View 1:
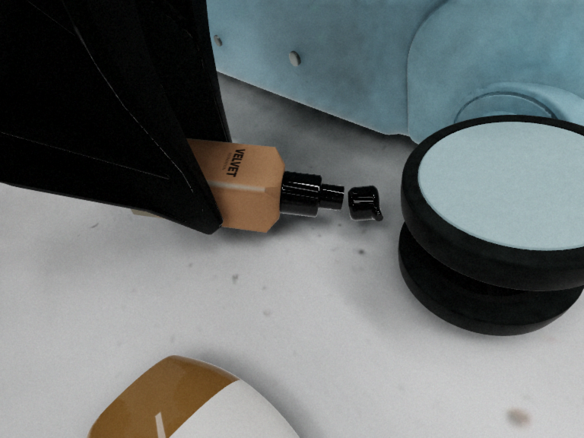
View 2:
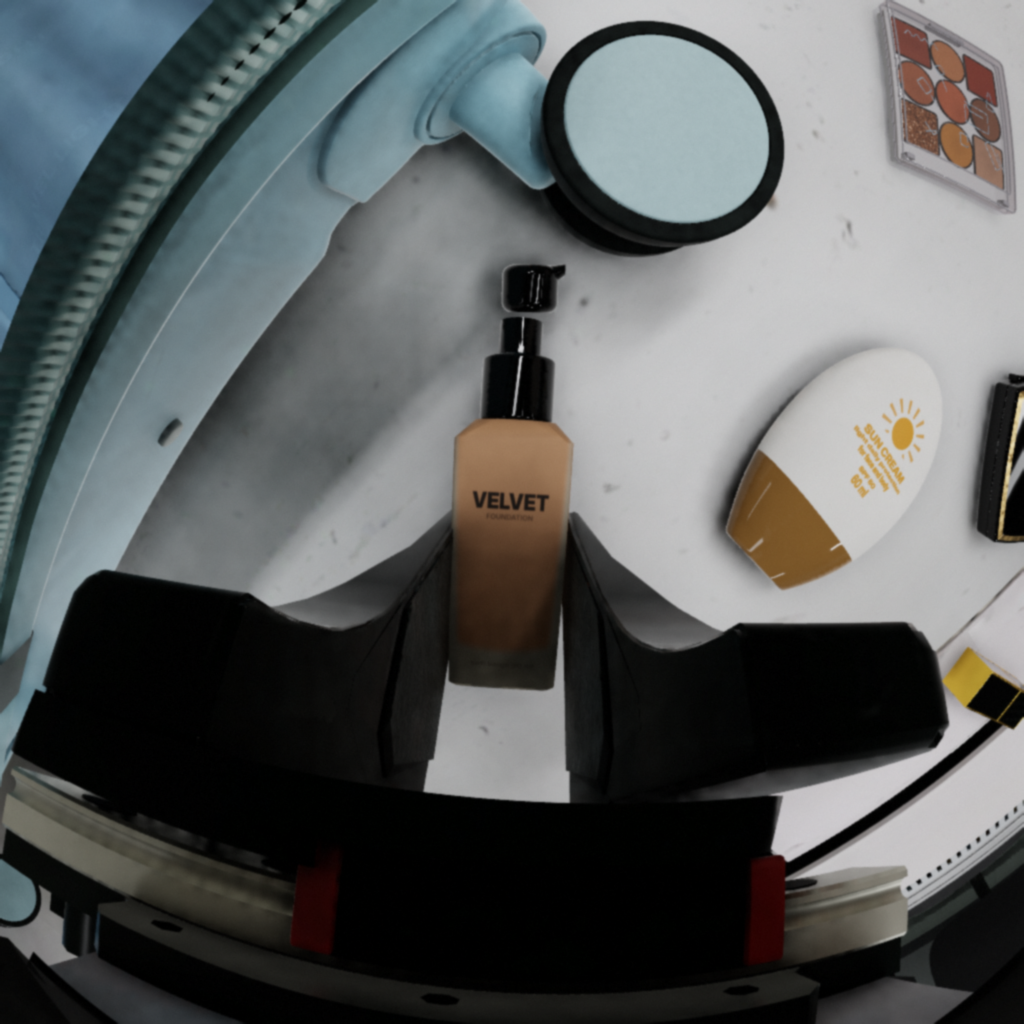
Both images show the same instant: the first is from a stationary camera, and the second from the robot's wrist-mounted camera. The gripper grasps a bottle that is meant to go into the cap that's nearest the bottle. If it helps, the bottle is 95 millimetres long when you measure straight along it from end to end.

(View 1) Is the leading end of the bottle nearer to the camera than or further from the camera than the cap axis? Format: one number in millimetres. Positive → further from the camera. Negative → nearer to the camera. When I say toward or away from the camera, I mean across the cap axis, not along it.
-0.4
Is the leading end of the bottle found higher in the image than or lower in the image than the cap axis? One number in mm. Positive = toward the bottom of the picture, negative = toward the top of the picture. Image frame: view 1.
-2.9
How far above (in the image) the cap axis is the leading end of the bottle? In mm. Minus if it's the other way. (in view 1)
2.9
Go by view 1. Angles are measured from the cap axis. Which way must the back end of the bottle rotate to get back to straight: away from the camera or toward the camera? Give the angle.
Away from the camera, 11°
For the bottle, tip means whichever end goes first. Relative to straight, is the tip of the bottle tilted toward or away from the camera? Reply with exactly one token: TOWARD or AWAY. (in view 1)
AWAY
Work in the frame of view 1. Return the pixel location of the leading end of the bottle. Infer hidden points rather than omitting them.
[341, 198]
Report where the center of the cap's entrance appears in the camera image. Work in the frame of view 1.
[349, 204]
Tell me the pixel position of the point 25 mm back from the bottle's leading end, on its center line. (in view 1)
[286, 191]
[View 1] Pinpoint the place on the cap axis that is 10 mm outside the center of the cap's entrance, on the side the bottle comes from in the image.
[326, 206]
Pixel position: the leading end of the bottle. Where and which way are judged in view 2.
[521, 322]
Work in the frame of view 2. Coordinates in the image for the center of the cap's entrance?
[529, 312]
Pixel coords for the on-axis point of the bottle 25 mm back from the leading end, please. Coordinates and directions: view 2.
[516, 414]
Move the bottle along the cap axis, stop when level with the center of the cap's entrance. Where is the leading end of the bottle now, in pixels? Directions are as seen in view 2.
[522, 311]
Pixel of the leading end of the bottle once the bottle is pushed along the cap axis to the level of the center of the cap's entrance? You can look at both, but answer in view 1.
[348, 197]
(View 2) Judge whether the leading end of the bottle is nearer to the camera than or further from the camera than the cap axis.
Nearer
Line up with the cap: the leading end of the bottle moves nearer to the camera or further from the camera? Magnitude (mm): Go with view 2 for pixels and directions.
2.3 mm further
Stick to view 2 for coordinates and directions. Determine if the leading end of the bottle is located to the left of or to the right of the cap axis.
Left
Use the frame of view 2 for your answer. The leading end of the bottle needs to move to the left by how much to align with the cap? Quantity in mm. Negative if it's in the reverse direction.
-1.9
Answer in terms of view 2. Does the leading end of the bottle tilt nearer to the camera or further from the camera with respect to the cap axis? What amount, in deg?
16° further
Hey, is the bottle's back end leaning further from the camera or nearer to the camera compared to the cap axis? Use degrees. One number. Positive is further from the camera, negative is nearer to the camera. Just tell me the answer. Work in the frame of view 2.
-16
